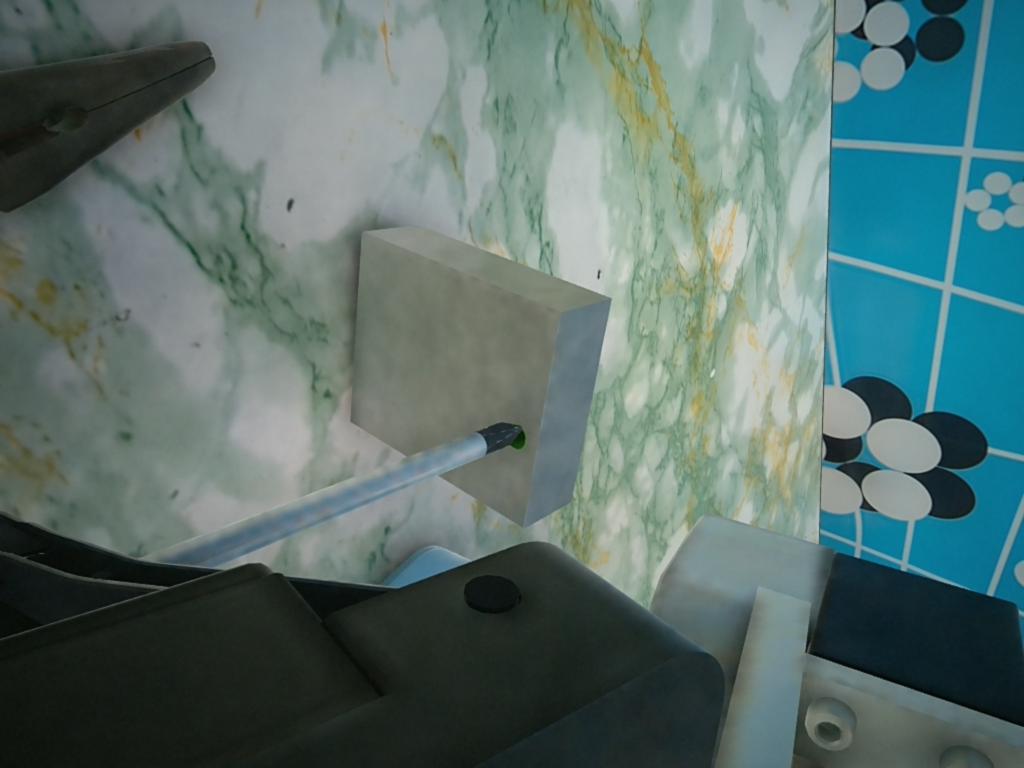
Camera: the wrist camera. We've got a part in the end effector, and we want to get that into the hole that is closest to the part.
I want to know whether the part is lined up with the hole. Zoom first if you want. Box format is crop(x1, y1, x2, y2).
crop(400, 340, 580, 520)
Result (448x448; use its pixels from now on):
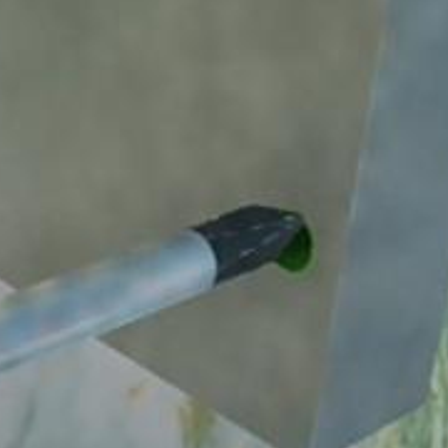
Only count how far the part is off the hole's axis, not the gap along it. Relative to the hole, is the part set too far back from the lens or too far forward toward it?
Too far forward toward the lens, 9 mm.
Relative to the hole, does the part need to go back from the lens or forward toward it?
Back from the lens, 9 mm.
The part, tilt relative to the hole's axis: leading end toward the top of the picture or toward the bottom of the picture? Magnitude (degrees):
1° down
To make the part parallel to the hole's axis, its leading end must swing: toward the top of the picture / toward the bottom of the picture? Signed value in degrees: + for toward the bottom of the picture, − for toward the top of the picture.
-1
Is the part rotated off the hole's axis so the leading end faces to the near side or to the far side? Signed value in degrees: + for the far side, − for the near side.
-1
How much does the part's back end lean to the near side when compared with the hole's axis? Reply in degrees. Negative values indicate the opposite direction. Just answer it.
-1
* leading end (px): [300, 217]
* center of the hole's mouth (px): [286, 239]
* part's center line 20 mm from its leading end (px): [154, 275]
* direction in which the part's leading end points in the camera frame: [0.66, -0.22, 0.71]
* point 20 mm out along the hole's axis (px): [150, 299]
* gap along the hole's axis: 6 mm
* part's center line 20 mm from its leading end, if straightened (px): [157, 278]
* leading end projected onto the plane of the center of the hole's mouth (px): [339, 201]
